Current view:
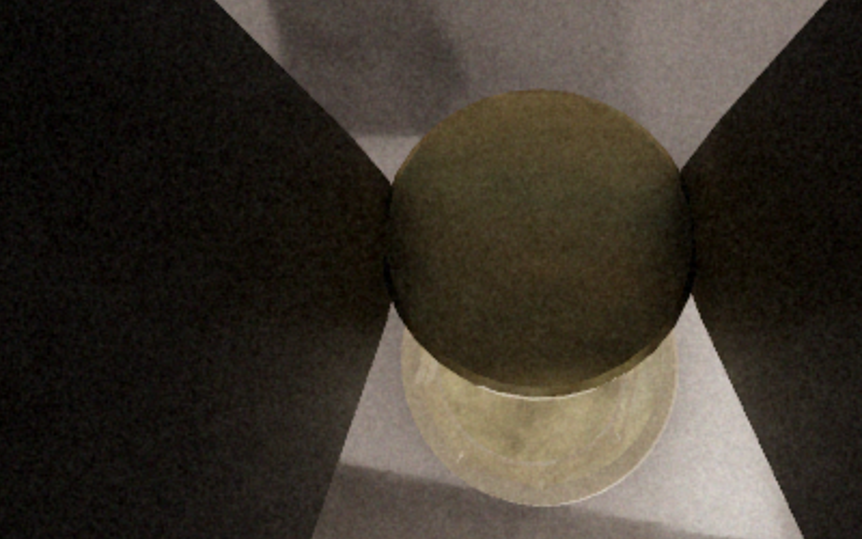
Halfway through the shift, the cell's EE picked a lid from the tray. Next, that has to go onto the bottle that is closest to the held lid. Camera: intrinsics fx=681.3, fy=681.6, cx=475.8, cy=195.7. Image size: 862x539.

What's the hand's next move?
Swing the lid's rear end 3° to the left and 9° toward the bottom of the picture, pivoting on its leading end. Shift the lid 2.0 mm to the left and 15.6 mm toward the bottom of the picture. Then slide it straight on.
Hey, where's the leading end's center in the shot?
(536, 250)
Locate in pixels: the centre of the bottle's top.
(526, 369)
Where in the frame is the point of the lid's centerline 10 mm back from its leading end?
(536, 229)
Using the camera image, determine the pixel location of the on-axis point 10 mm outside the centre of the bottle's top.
(520, 376)
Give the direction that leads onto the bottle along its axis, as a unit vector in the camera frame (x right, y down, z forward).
[0.14, 0.17, 0.98]
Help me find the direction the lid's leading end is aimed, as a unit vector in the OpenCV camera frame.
[0.08, 0.32, 0.94]
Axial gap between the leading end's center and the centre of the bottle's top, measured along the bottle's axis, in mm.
Hard to tell when looking along the axis: about 5 to 16 mm. A look from the side would settle it.
